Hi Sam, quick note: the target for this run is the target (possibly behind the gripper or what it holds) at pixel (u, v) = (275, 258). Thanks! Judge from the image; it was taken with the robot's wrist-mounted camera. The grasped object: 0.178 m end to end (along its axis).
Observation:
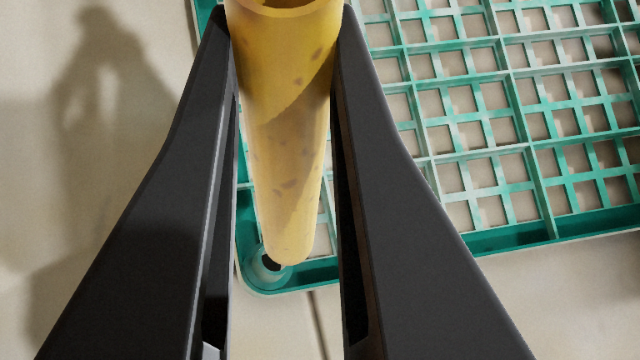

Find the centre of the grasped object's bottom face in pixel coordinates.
(288, 241)
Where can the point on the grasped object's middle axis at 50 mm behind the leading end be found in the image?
(287, 204)
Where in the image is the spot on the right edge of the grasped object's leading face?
(313, 241)
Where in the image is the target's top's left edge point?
(257, 257)
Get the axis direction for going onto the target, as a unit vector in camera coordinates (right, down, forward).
[-0.19, 0.27, 0.94]
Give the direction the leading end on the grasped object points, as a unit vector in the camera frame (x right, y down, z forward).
[-0.04, 0.32, 0.95]
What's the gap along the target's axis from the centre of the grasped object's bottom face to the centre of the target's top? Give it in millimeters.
Unclear from nearly end-on: probably 32 to 64 mm. A side view would help.
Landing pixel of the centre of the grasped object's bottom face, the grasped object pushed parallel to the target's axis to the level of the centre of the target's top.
(276, 256)
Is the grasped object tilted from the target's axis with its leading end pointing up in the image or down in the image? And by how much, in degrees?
down, 3 deg
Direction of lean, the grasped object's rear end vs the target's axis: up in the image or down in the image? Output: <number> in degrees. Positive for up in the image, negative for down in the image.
3
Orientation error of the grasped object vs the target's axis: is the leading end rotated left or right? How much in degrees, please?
right, 9 deg
